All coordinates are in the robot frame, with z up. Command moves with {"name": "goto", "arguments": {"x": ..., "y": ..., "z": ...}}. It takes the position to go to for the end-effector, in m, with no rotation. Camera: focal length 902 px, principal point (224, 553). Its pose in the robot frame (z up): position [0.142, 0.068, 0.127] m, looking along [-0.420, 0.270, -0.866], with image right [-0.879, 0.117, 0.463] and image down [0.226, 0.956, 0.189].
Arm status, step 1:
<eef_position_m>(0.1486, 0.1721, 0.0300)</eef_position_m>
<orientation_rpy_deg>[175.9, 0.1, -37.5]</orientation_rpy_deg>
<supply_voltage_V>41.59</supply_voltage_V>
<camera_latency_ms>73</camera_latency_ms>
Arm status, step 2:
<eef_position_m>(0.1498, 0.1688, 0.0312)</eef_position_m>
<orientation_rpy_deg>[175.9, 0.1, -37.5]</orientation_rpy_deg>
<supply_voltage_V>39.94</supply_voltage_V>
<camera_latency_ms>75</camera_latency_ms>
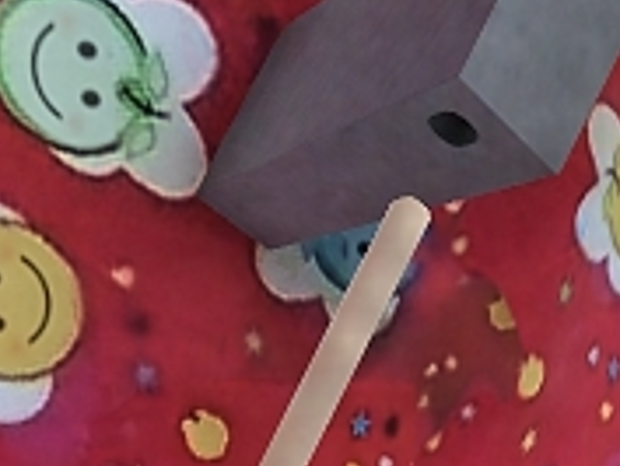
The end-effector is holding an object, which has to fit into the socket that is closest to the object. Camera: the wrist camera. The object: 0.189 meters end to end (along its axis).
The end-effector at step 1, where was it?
(0.1486, 0.1721, 0.0300)
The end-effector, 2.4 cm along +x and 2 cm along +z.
{"name": "goto", "arguments": {"x": 0.1738, "y": 0.1688, "z": 0.0512}}
